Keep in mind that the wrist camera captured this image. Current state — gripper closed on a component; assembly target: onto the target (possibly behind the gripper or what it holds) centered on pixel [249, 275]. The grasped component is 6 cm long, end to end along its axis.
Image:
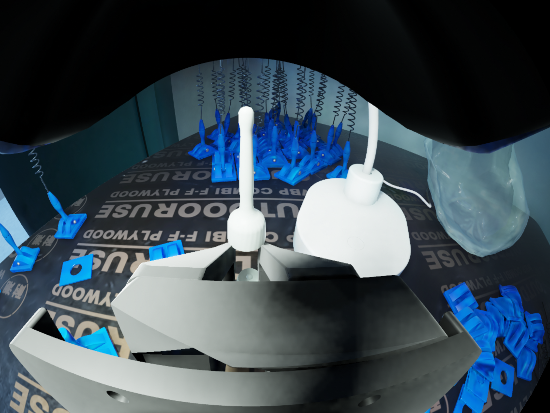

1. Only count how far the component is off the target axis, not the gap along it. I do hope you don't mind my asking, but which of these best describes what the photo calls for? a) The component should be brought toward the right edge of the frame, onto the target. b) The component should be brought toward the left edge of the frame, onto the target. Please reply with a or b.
a
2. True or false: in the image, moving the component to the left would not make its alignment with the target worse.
False
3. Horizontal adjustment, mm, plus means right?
1.7 mm
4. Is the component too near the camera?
Yes
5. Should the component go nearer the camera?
No
